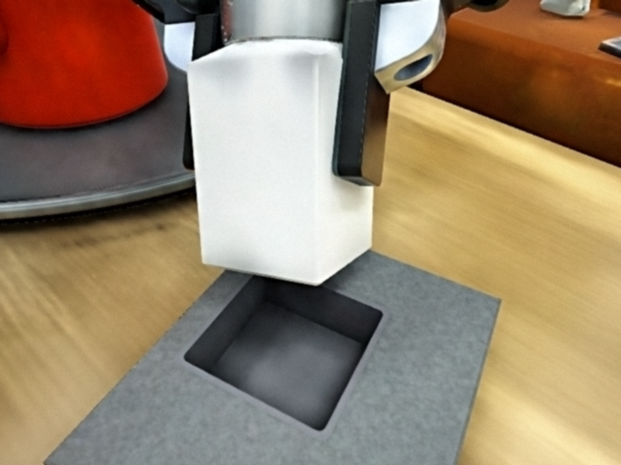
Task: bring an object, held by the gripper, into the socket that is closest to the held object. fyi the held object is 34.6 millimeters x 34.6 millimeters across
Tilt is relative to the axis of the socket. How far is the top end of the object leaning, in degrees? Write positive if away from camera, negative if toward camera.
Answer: +26.8°
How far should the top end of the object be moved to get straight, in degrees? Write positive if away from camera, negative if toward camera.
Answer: -26.8°
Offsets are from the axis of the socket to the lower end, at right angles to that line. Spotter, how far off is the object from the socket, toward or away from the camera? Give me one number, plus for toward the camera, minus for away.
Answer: -15.4 mm
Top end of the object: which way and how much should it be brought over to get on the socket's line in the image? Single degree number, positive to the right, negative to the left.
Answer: 2.6°
